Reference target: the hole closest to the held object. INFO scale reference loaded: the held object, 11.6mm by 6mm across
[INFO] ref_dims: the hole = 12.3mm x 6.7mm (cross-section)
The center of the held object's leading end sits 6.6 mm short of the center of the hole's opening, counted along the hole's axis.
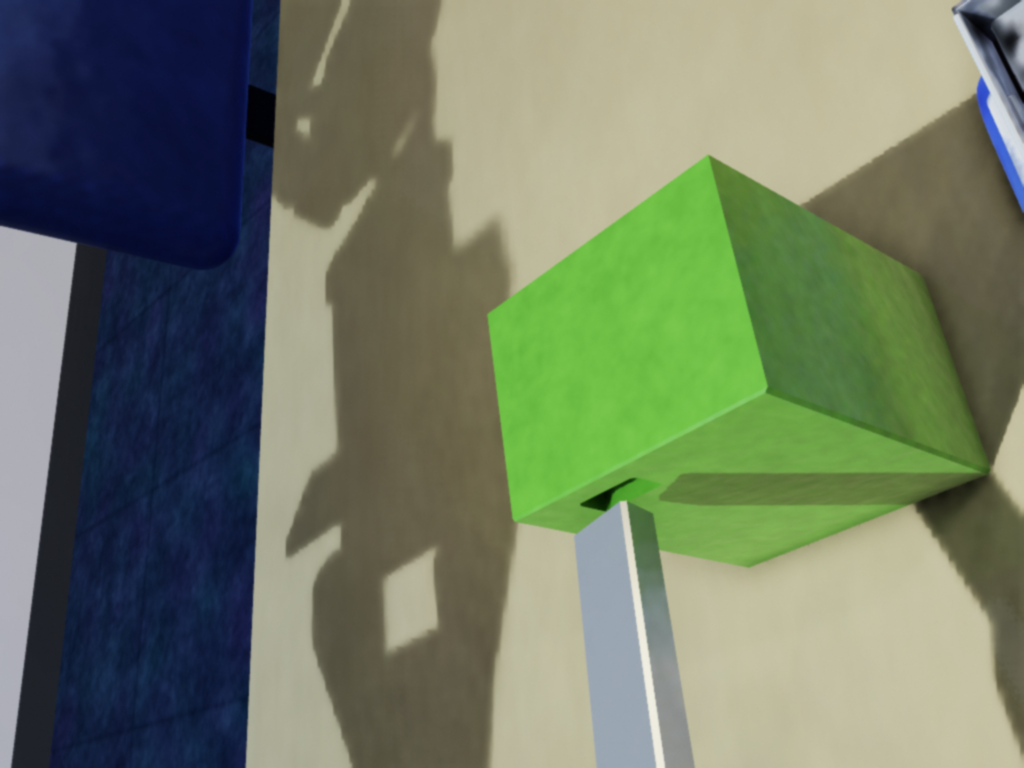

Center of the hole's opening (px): (619, 494)
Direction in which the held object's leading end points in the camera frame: [-0.04, -0.71, 0.70]
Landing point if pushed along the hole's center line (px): (604, 485)
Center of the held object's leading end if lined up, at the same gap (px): (626, 534)
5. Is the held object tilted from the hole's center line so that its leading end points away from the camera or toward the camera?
Away
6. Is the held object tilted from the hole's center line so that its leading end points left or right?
Right
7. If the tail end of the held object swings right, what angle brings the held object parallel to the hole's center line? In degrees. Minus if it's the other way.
1.7
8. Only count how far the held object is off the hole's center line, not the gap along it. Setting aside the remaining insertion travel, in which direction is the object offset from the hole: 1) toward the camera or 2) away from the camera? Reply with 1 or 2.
1
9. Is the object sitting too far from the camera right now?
No
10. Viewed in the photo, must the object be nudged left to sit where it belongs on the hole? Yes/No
No
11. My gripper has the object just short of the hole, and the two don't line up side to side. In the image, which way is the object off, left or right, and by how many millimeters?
Left, 2.0 mm
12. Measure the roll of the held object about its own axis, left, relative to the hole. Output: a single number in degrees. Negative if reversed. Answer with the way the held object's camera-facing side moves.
1.4
